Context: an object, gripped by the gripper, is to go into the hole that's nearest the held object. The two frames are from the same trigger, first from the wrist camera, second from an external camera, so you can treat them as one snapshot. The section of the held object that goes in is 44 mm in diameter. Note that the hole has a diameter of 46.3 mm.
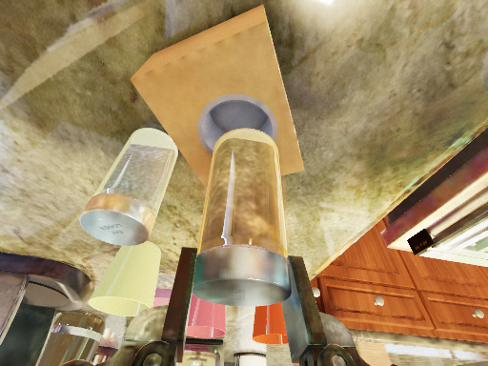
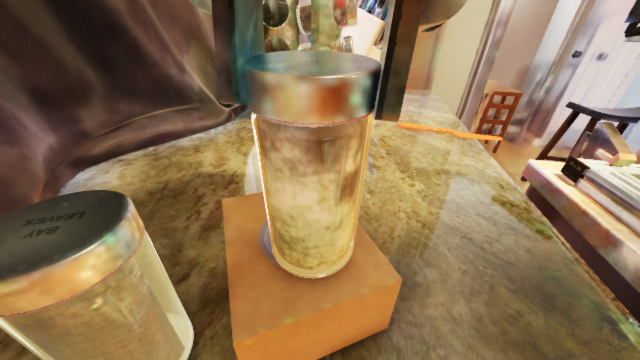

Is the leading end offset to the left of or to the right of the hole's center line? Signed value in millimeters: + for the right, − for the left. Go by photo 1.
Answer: 6.5
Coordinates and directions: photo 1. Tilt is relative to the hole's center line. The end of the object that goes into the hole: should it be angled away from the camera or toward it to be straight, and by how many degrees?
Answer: Away from the camera, 5°
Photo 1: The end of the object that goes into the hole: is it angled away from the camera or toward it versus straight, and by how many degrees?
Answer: Toward the camera, 5°
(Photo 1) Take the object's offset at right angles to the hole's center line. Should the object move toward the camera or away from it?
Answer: toward
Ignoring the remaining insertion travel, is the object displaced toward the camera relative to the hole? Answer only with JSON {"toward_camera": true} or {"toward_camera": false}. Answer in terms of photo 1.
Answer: {"toward_camera": false}
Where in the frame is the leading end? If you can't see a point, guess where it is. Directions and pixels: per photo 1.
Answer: (245, 152)
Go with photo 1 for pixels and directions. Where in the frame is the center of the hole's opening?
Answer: (237, 133)
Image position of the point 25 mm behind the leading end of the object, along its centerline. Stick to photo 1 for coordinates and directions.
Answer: (244, 179)
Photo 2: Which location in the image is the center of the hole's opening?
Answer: (303, 232)
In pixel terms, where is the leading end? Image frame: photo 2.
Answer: (313, 243)
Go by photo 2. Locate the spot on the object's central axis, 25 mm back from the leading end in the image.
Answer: (312, 210)
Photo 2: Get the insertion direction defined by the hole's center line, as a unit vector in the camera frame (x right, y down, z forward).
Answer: [-0.02, 0.85, 0.52]
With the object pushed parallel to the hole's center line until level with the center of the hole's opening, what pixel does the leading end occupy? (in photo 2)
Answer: (312, 248)
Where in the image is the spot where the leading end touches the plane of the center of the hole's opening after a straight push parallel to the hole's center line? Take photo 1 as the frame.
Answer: (246, 148)
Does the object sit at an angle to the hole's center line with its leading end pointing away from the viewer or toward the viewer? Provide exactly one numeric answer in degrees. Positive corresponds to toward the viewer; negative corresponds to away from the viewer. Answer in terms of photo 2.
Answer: -5
